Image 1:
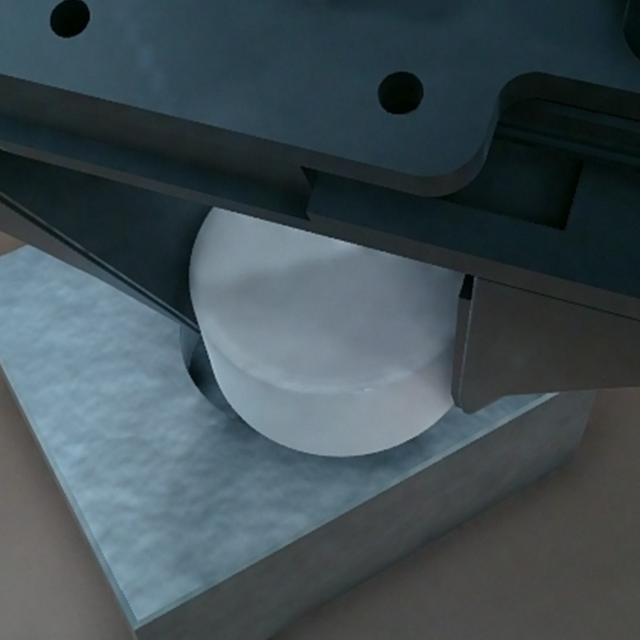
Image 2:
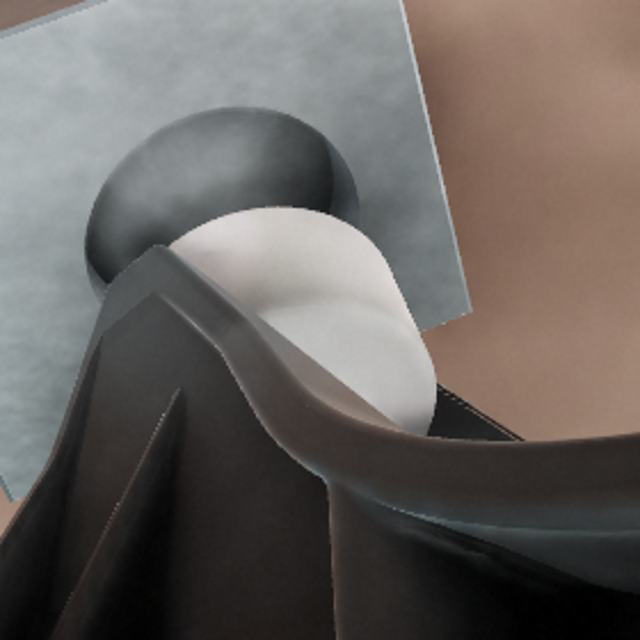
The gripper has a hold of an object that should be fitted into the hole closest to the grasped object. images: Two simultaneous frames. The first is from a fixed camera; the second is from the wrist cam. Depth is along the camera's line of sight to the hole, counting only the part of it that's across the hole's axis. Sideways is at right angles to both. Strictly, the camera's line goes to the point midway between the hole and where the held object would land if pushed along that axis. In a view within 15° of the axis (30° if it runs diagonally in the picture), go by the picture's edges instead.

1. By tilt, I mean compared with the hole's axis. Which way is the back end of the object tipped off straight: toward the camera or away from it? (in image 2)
The back end is tipped away from the camera.

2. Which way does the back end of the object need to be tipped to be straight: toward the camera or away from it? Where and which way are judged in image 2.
The back end needs to be tipped toward the camera.

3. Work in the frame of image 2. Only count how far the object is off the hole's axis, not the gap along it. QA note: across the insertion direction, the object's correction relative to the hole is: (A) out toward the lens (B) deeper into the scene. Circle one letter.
A

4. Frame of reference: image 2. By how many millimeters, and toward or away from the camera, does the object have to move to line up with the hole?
9.4 mm toward the camera.

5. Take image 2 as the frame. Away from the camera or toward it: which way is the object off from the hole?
away

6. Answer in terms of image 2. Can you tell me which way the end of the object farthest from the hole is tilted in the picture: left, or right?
Left

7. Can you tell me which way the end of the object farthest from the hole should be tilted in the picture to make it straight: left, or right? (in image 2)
Right
